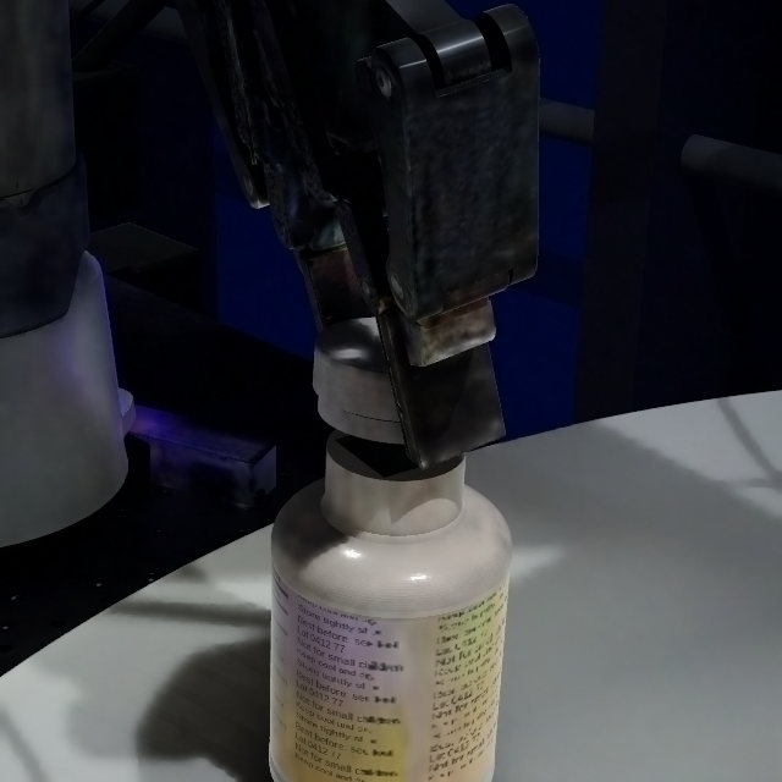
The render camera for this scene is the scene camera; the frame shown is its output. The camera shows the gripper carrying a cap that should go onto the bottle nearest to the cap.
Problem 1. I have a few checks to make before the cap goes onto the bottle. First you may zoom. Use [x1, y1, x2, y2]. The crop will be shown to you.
[250, 330, 480, 560]
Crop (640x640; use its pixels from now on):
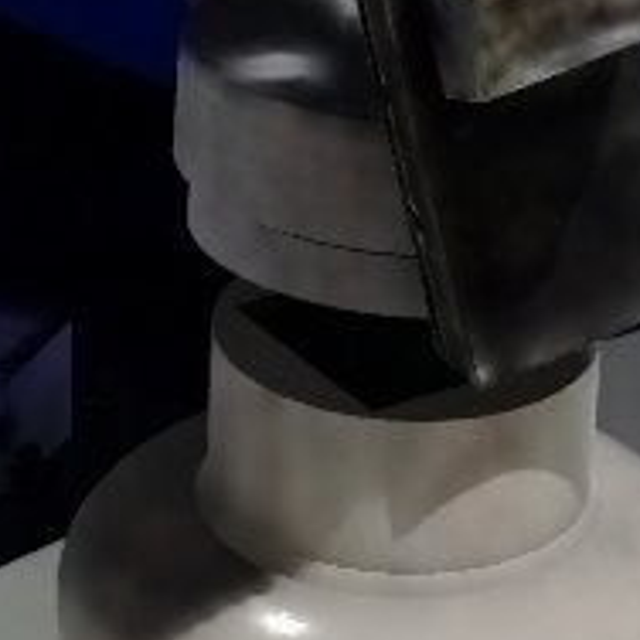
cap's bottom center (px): (408, 229)
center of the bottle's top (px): (406, 325)
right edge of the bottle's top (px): (603, 334)
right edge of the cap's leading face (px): (629, 246)
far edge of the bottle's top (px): (410, 235)
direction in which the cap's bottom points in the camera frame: [-0.07, 0.93, 0.37]
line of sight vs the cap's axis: 68°
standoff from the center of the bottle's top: 6.7 mm
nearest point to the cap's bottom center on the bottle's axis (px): (410, 252)
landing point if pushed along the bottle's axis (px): (405, 302)
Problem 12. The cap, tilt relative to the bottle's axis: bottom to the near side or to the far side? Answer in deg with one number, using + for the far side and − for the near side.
-5
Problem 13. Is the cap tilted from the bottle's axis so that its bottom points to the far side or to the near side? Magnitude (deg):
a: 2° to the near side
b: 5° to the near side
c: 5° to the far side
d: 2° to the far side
b
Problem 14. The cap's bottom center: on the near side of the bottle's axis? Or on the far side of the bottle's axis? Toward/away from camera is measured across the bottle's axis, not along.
far side
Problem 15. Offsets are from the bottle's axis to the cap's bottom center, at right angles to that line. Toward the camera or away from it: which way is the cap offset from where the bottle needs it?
Away
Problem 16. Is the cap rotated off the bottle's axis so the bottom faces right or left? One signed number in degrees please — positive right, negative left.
-2
